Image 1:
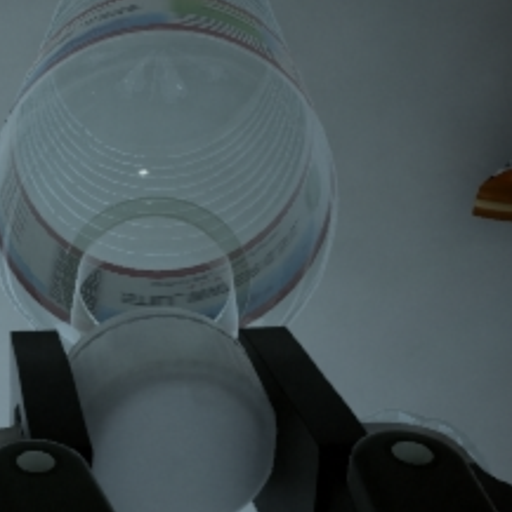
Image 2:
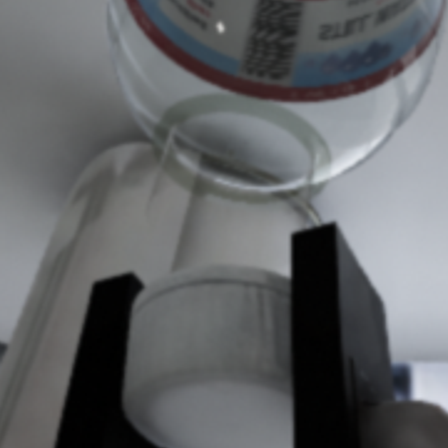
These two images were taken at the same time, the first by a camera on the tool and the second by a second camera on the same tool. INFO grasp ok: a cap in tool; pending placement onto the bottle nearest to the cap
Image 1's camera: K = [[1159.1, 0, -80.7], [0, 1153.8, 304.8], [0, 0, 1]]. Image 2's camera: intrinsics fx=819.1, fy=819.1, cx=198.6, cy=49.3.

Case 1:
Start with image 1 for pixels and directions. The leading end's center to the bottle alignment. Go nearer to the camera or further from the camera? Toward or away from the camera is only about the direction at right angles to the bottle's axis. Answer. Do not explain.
nearer
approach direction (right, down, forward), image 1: [0.19, -0.43, 0.88]
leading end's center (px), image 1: (152,397)
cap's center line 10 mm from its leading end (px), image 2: (226,386)
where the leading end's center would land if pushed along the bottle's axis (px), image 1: (154,320)
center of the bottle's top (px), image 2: (239,160)
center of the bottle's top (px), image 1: (154,287)
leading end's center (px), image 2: (228,320)
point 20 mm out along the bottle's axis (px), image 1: (152,344)
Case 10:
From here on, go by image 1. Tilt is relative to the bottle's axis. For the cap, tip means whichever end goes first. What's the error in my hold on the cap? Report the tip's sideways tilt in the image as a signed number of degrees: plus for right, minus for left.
-10°
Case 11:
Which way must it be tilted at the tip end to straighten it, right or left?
right
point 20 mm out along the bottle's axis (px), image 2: (215,269)
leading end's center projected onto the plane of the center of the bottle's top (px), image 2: (256,181)
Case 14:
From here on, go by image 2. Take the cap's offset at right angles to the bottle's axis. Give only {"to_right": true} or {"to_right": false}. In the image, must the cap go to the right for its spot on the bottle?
{"to_right": false}
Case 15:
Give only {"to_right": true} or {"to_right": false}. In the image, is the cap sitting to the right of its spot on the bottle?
{"to_right": true}
